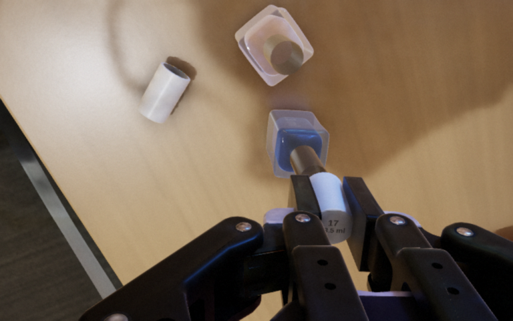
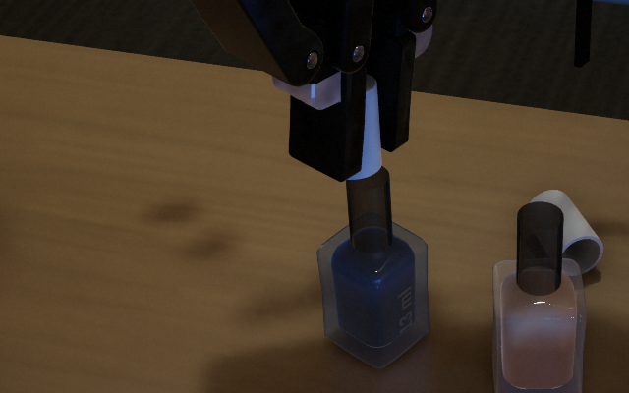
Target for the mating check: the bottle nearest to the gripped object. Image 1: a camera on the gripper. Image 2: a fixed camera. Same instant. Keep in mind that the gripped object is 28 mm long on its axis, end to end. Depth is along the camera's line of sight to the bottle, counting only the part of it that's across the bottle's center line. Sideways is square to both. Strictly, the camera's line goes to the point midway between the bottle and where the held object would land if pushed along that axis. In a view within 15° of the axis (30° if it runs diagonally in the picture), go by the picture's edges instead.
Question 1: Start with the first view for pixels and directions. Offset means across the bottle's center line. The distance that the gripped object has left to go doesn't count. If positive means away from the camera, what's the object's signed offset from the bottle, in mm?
+3.9 mm
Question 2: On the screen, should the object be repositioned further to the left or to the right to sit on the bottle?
It should be repositioned further to the left.
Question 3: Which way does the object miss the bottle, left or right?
right
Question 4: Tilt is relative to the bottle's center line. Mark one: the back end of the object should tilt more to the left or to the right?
right
